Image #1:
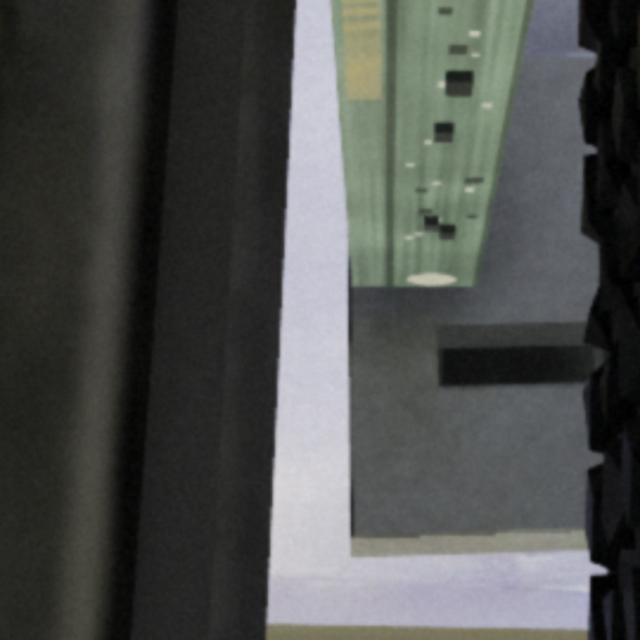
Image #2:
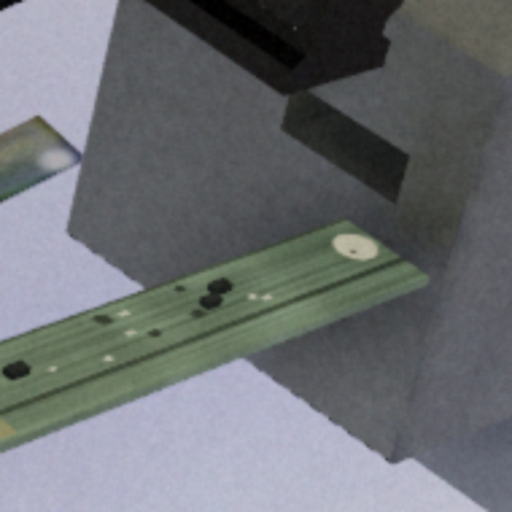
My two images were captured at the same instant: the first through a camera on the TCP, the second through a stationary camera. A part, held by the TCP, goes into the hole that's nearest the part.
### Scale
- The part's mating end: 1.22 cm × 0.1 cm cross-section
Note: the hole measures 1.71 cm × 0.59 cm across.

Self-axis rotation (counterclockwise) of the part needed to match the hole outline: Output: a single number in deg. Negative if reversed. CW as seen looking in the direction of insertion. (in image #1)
2

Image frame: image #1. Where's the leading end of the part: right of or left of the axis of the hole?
left

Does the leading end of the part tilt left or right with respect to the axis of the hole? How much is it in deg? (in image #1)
1° right

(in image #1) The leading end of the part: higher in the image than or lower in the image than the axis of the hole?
higher

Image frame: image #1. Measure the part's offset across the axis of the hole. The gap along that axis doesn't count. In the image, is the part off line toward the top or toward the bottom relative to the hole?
Toward the top

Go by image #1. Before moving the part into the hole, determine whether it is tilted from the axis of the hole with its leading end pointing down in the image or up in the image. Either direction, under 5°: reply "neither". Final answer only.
neither
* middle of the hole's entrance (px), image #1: (524, 353)
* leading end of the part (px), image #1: (414, 281)
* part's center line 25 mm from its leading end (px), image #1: (418, 216)
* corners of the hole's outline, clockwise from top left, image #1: (436, 325), (609, 321), (612, 381), (438, 386)
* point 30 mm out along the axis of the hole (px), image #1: (554, 291)
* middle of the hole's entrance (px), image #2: (344, 142)
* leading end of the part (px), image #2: (385, 250)
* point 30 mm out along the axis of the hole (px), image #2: (144, 200)
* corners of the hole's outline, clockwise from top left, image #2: (293, 81), (410, 155), (396, 204), (280, 129)
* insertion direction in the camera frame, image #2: [0.66, -0.24, 0.71]
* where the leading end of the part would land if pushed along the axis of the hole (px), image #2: (401, 245)
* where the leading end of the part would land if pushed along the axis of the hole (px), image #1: (413, 287)

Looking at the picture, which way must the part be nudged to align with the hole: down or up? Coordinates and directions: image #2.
Up

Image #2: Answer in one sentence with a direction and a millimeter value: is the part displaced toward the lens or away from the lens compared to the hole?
It is displaced 3.5 mm toward the lens.

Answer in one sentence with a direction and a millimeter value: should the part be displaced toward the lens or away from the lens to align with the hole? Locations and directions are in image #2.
It should be displaced 3.5 mm away from the lens.
